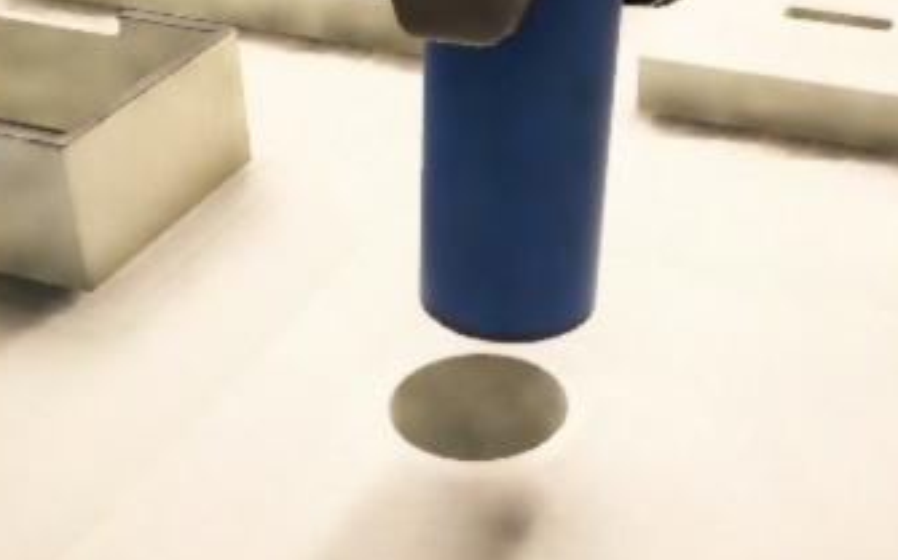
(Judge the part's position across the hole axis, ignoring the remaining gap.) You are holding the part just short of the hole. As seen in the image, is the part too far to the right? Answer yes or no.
Yes

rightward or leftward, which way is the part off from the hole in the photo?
rightward

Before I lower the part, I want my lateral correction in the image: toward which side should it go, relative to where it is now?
The left.

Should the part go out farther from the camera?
Yes

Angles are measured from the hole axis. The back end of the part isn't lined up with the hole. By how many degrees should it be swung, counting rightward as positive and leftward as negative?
-4°

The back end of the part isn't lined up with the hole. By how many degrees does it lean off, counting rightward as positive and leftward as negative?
+4°

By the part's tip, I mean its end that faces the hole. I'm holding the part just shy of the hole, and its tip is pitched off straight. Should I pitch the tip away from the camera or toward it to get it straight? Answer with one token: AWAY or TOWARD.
AWAY

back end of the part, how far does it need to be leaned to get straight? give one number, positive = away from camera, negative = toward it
-3°

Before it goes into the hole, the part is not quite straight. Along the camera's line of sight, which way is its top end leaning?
Away from the camera
